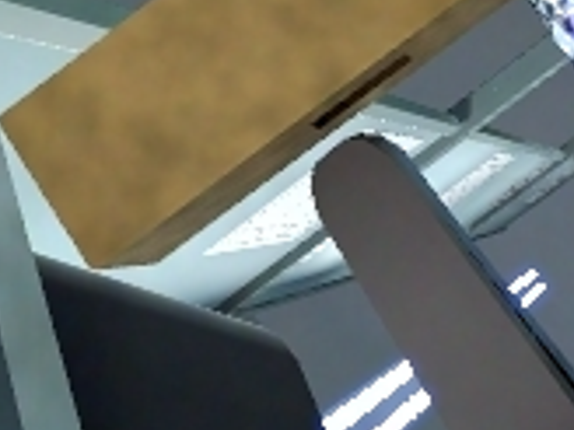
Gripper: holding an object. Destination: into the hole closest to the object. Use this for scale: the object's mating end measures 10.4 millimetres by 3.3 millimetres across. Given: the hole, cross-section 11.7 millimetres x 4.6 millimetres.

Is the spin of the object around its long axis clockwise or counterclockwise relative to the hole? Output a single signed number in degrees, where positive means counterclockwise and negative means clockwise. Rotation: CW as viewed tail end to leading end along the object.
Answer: +20
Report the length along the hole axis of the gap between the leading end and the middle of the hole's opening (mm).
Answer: 4 mm
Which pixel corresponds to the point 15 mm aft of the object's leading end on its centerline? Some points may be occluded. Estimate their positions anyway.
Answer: (430, 281)
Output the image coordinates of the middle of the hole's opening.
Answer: (361, 92)
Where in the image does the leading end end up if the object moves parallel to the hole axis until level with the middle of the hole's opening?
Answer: (315, 117)
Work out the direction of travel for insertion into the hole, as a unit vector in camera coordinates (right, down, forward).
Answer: [-0.58, -0.78, 0.22]
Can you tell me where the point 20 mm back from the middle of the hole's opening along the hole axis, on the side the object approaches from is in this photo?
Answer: (483, 261)
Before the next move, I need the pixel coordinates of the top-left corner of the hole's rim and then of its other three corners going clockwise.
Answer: (308, 125), (405, 53), (413, 59), (319, 129)
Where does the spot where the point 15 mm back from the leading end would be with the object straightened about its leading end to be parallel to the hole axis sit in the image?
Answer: (430, 281)
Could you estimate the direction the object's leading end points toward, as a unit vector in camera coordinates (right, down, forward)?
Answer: [-0.58, -0.78, 0.23]
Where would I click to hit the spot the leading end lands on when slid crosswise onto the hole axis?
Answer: (383, 122)
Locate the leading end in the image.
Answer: (337, 148)
